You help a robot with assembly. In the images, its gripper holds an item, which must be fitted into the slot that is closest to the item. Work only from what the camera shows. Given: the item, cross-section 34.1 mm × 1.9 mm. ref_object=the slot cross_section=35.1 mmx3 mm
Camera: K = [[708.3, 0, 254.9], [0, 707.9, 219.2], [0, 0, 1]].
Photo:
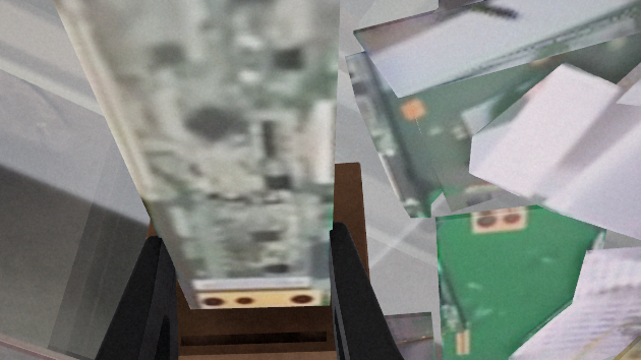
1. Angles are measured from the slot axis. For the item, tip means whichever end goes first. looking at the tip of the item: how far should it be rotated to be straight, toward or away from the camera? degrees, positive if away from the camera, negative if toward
-17°

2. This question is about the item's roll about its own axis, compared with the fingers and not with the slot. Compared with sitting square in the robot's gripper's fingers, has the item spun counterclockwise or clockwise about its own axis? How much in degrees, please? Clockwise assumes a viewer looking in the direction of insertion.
2 degrees clockwise

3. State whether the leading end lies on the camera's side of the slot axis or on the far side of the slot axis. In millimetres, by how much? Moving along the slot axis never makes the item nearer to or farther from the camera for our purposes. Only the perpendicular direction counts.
7.9 mm to the far side

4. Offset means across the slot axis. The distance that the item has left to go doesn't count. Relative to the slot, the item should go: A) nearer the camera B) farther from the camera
A

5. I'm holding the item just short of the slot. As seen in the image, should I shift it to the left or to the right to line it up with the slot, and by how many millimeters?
To the left, 3.4 mm

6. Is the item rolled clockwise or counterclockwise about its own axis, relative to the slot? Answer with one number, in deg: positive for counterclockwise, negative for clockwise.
+1
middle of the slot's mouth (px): x=252, y=338
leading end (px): x=259, y=303
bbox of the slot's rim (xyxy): [180, 331, 326, 346]
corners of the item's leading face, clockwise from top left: x=191, y=302, x=329, y=298, x=329, y=305, x=190, y=309
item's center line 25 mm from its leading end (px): x=251, y=261
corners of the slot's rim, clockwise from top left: x=181, y=336, x=326, y=331, x=326, y=341, x=180, y=346
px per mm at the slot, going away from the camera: 3.4
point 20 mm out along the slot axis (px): x=240, y=285
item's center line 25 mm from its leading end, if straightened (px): x=245, y=233
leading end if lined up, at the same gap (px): x=251, y=332
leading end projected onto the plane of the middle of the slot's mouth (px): x=261, y=310
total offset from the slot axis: 8.6 mm
